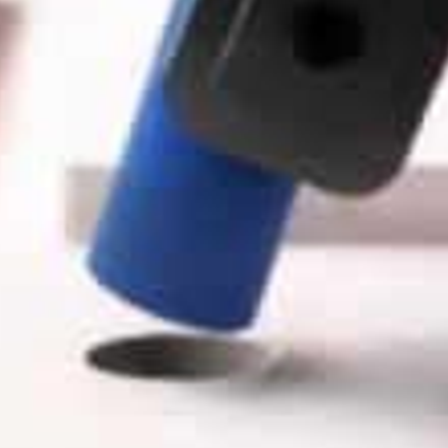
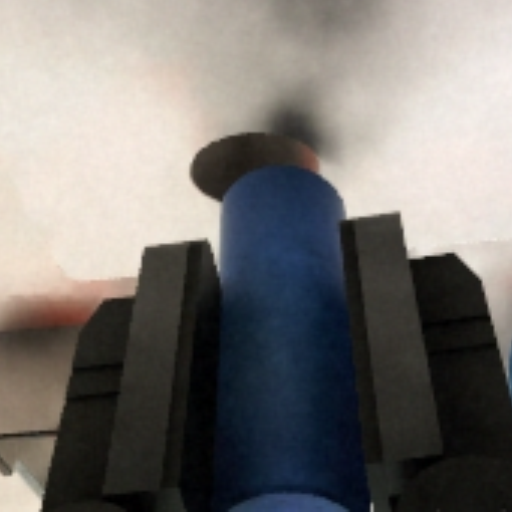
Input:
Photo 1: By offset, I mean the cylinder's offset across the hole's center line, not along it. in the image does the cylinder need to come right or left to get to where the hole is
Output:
right

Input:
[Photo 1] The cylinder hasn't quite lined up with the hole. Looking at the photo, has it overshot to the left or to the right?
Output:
It has overshot to the left.

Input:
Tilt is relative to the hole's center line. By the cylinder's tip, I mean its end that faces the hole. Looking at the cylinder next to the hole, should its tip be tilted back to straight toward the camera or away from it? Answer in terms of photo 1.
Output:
Its tip should be tilted back toward the camera.

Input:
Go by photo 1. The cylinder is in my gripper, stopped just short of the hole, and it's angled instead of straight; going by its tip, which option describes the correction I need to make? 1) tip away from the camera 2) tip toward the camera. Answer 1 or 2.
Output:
2

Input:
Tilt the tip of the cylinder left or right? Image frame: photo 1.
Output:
Right

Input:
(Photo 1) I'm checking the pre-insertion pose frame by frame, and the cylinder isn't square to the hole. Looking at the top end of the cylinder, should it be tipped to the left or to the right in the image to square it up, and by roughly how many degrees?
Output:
To the left, about 19°

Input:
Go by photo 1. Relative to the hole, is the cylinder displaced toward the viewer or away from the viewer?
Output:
Toward the viewer
